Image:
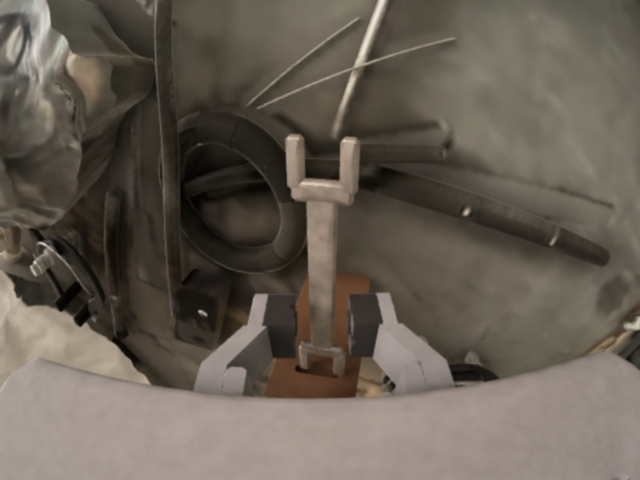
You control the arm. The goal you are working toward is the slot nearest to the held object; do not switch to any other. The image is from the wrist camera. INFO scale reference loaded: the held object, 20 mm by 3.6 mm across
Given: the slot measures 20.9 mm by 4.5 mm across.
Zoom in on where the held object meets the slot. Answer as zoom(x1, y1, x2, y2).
zoom(250, 240, 420, 410)
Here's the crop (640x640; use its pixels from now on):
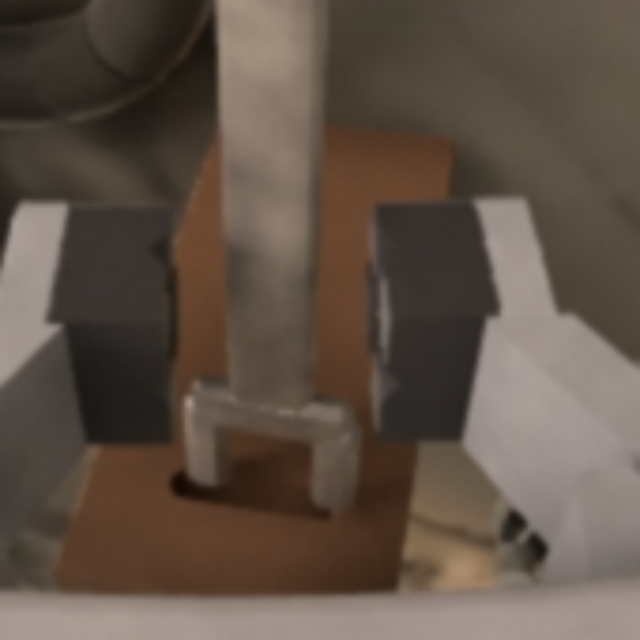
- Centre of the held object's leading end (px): (271, 491)
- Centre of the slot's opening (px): (254, 494)
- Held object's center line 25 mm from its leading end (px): (271, 358)
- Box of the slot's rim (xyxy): [168, 468, 342, 520]
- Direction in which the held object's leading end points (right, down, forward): [0.00, 0.85, 0.53]
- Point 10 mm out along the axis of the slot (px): (253, 447)
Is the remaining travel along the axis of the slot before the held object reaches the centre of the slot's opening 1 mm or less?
Yes
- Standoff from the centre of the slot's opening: 1 mm
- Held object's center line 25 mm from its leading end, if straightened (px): (268, 360)
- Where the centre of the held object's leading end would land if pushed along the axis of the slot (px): (271, 494)
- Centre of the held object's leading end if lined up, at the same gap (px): (254, 491)
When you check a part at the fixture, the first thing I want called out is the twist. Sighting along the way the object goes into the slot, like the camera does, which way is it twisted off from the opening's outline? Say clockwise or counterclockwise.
clockwise
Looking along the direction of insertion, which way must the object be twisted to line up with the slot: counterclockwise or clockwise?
counterclockwise
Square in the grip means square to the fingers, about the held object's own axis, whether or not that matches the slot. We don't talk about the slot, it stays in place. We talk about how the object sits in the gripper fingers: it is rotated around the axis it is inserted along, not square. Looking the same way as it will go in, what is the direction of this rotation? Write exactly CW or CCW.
CW
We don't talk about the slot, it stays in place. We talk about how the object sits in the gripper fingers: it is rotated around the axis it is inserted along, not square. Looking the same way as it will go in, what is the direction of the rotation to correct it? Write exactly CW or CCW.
CCW
